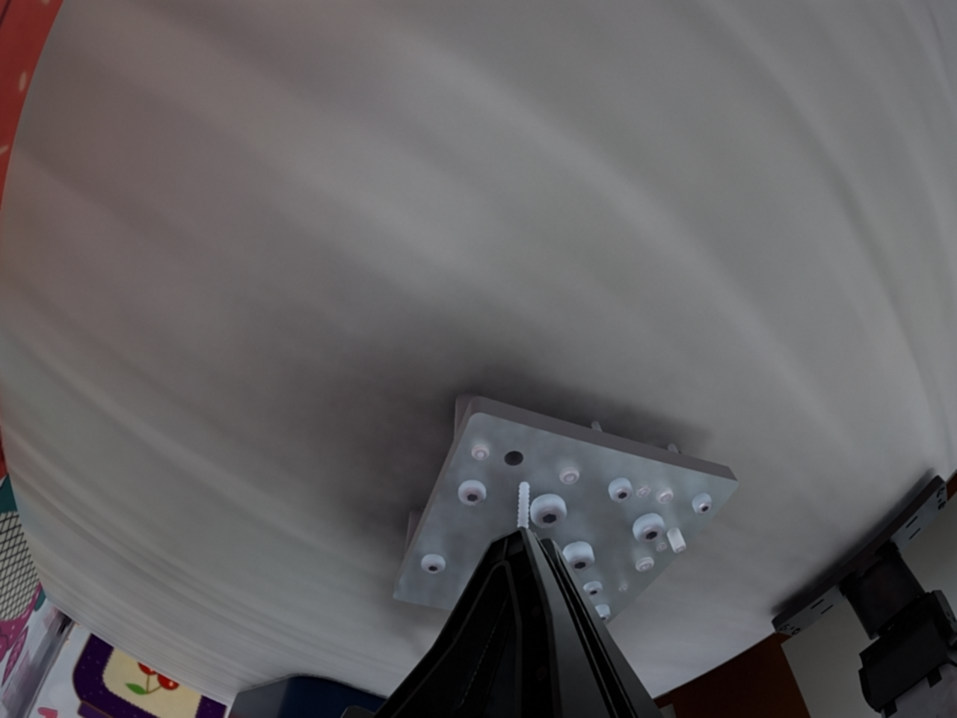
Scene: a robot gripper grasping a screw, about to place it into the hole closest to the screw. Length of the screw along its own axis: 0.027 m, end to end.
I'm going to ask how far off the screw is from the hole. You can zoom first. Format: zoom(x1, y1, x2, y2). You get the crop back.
zoom(440, 400, 570, 530)
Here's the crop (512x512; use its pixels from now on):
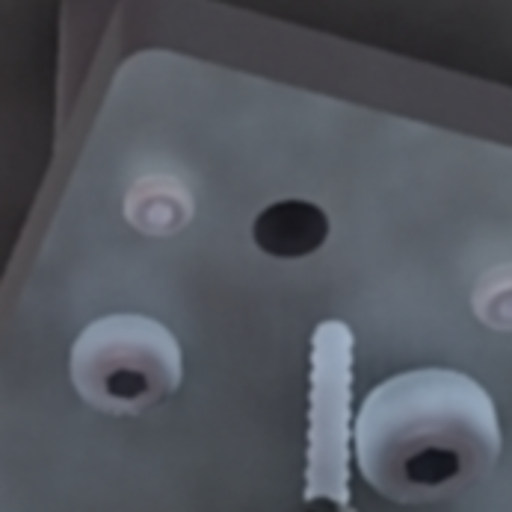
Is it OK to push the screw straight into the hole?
No. Tilt the screw's back end 7.5° right and 4.4° toward the camera, pivoting on its leading end. Shift the screw 2.2 mm left and 7.2 mm toward the camera. Then guide it straight in.
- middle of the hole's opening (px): [290, 229]
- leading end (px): [332, 331]
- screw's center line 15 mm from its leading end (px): [327, 480]
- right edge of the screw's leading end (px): [353, 330]
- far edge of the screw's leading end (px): [334, 344]
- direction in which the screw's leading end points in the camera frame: [0.10, -0.55, 0.83]
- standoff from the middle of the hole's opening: 5.2 mm
